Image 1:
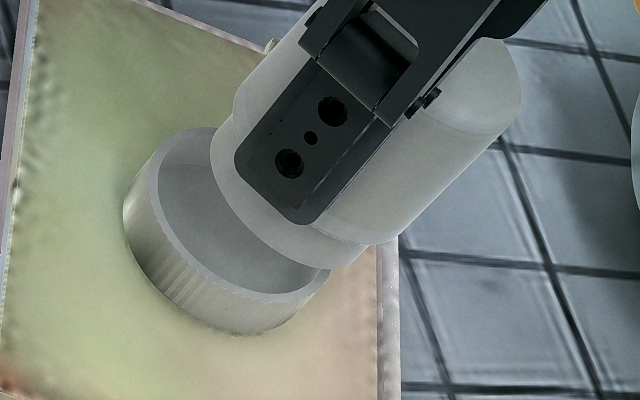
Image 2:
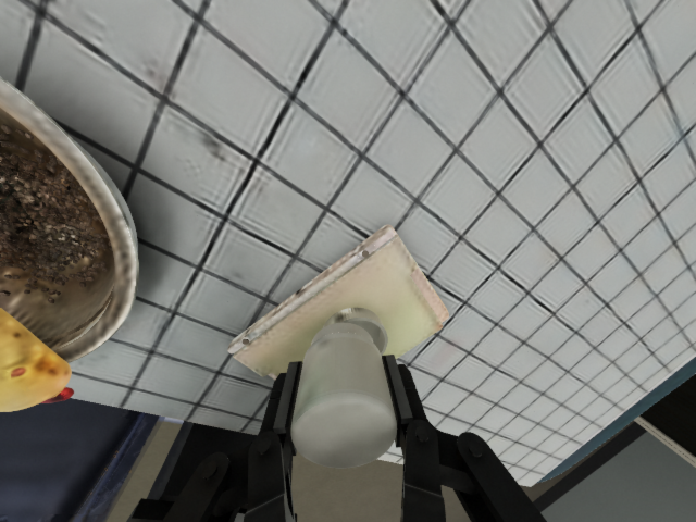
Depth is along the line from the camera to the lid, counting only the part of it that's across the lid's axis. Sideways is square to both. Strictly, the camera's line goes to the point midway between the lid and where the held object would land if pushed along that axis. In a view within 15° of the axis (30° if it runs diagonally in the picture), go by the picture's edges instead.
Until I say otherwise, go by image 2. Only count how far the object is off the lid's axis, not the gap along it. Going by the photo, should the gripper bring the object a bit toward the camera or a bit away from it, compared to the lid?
A bit away from the camera, 5.1 mm.
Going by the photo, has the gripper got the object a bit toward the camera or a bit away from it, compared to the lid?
A bit toward the camera, 5.1 mm.
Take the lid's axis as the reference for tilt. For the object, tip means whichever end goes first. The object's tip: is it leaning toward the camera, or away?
away
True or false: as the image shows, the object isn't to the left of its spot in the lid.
False
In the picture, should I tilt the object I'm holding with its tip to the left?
Yes
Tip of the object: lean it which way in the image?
Left
